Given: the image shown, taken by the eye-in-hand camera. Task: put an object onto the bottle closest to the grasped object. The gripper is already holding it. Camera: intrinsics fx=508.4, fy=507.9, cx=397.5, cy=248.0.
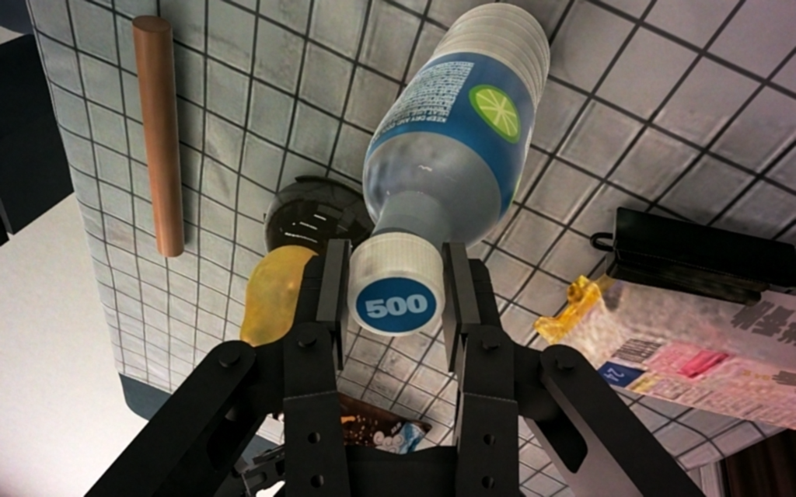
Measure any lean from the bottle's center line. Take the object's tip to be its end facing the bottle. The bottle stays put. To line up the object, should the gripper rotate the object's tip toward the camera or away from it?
Rotate the tip 7° toward the camera.
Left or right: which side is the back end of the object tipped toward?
Right
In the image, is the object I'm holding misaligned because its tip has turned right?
No
